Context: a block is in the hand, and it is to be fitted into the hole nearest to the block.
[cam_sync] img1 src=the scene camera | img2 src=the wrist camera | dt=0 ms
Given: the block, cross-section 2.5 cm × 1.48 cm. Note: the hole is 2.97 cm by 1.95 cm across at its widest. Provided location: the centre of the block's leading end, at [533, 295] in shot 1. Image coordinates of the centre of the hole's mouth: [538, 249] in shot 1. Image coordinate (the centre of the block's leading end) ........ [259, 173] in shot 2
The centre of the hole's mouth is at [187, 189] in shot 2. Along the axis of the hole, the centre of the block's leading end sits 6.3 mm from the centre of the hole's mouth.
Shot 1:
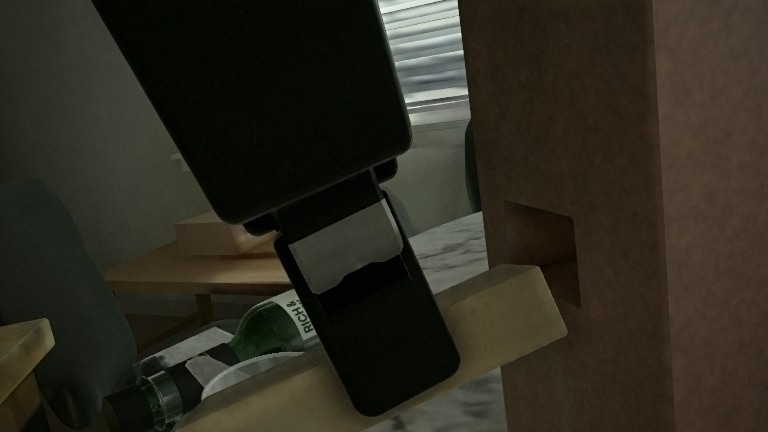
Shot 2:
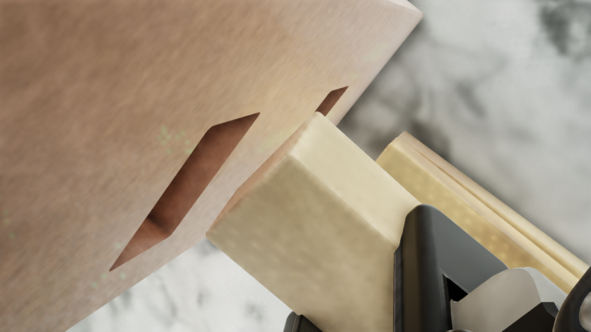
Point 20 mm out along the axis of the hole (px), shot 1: [457, 268]
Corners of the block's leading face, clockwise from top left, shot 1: [502, 262], [539, 264], [570, 334], [528, 320]
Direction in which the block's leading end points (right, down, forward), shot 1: [0.91, -0.39, 0.10]
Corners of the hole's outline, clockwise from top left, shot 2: [210, 126], [261, 111], [170, 235], [106, 273]
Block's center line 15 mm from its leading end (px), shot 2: [325, 231]
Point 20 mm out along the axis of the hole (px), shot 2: [281, 273]
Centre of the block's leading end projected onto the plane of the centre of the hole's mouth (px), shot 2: [230, 148]
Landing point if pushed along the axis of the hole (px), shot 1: [559, 288]

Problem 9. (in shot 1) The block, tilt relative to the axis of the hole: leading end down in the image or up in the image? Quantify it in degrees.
10 deg up

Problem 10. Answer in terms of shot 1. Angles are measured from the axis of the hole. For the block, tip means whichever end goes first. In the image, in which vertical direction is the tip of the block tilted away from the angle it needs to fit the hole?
Up

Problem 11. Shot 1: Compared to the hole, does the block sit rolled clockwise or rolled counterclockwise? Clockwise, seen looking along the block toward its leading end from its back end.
Counterclockwise

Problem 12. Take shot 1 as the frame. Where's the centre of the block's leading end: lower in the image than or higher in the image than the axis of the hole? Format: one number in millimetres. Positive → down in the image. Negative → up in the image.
9.5

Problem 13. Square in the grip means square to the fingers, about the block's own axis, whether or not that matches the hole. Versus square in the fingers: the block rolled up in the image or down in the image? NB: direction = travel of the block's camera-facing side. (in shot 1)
Up

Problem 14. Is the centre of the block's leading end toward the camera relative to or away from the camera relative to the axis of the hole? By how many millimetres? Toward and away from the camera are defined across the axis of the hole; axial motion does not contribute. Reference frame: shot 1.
4.0 mm toward

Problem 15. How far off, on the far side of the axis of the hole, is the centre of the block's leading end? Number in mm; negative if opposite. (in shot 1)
-4.0

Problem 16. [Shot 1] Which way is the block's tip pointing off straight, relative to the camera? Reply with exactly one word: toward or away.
toward

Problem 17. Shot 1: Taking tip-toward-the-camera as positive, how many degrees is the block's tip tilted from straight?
10 degrees

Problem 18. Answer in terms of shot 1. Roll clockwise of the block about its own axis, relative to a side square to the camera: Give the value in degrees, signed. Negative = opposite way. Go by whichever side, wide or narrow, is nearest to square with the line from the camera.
11
